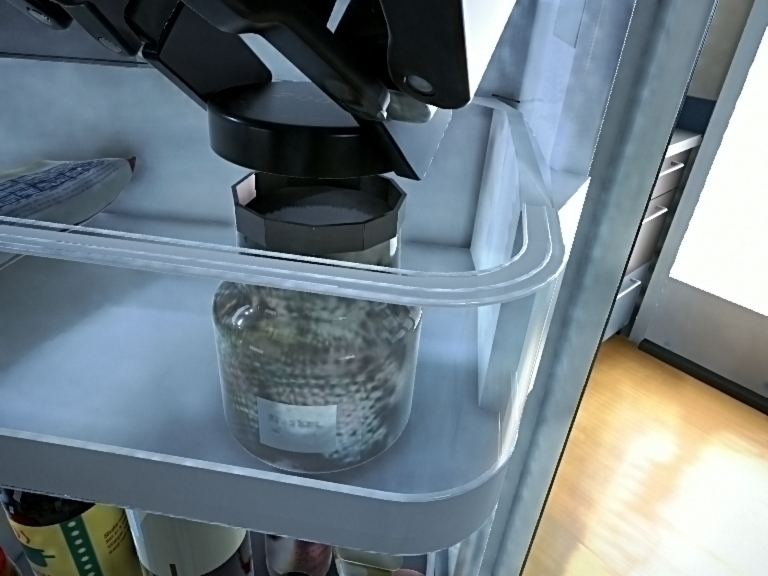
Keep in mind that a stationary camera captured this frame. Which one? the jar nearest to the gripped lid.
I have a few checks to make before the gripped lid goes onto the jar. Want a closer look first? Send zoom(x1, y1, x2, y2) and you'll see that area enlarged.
zoom(220, 40, 580, 400)
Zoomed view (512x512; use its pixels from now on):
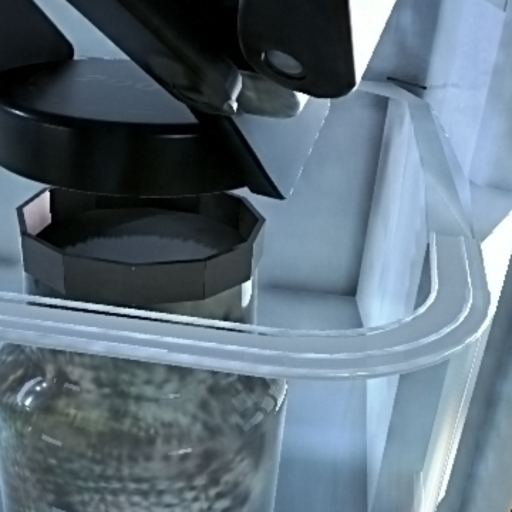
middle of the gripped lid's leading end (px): (139, 148)
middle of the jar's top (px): (142, 213)
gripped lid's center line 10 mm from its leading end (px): (139, 96)
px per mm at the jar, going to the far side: 1.7
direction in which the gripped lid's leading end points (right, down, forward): [-0.07, 0.86, 0.51]
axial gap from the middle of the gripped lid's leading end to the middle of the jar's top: 14 mm
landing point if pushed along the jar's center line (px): (138, 216)
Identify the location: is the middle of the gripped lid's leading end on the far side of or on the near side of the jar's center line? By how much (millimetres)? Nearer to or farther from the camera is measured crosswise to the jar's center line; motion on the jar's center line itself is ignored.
near side, 2 mm
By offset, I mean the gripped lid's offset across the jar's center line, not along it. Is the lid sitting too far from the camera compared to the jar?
No
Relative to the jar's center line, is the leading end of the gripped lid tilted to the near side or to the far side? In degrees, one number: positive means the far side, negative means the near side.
-1
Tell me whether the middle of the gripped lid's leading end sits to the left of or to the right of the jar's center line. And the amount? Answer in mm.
left, 1 mm
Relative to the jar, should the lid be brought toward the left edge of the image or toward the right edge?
It should be brought toward the right edge.
